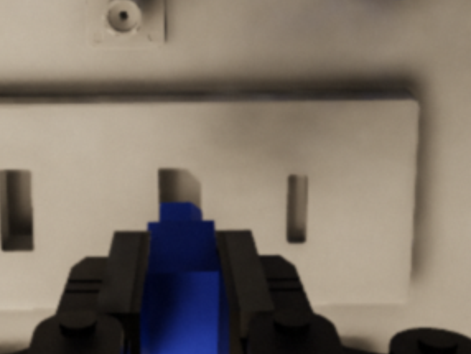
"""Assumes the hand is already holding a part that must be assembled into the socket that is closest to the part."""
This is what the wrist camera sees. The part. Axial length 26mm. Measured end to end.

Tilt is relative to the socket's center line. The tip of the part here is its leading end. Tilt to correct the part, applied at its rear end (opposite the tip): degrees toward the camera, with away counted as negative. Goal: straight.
13°
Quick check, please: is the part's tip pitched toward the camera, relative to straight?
Yes
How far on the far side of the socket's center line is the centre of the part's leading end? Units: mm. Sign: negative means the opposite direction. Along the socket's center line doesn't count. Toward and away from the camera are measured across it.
-1.9
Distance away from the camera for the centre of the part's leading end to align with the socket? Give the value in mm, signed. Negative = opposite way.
1.9
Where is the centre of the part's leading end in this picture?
[181, 236]
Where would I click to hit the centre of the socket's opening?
[181, 207]
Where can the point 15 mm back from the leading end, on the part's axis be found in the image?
[182, 282]
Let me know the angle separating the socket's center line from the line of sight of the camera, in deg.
20
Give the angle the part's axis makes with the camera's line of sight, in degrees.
34
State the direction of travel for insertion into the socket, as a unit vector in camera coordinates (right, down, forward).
[-0.02, -0.20, 0.98]
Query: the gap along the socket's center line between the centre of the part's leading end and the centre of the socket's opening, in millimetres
22.6
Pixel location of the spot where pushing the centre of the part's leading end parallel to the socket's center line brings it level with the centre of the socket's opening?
[179, 200]
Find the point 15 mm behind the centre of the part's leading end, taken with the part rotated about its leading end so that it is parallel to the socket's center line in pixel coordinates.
[183, 267]
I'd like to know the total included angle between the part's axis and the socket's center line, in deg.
13
